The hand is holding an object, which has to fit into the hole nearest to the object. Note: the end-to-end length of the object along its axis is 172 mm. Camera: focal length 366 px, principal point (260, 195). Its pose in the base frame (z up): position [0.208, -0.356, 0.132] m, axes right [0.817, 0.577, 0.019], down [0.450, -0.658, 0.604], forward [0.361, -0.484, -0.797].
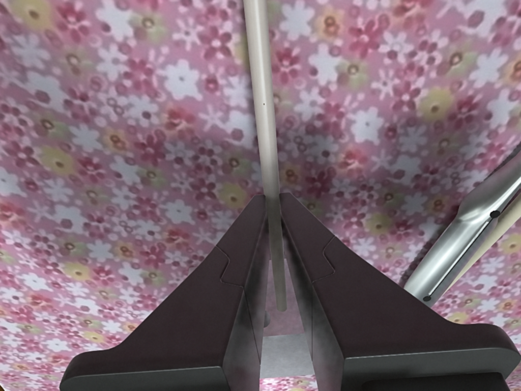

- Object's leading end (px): (282, 308)
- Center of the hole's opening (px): (260, 319)
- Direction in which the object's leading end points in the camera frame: [0.09, 0.88, 0.47]
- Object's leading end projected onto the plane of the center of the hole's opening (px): (283, 322)
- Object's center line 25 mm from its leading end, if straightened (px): (277, 267)
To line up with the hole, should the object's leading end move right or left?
Left
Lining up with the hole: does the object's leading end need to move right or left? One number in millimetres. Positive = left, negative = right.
10
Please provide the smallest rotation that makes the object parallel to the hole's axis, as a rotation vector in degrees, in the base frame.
[7, 6, 1]
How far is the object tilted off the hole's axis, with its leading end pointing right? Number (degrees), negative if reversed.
-2
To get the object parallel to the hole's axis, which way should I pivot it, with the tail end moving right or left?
Left
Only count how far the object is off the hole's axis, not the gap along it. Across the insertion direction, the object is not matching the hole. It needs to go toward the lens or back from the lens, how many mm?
Back from the lens, 3 mm.
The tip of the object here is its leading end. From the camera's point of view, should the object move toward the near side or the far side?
Toward the far side.
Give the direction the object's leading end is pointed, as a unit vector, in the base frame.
[0.64, -0.75, 0.16]
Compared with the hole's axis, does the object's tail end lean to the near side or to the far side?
Far side
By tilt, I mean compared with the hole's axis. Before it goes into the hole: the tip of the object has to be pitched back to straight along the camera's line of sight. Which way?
Away from the lens
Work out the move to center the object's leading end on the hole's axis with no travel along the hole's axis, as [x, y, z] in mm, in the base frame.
[-7.6, -6.7, -2.3]
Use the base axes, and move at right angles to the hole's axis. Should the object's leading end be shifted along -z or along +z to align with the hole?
-z
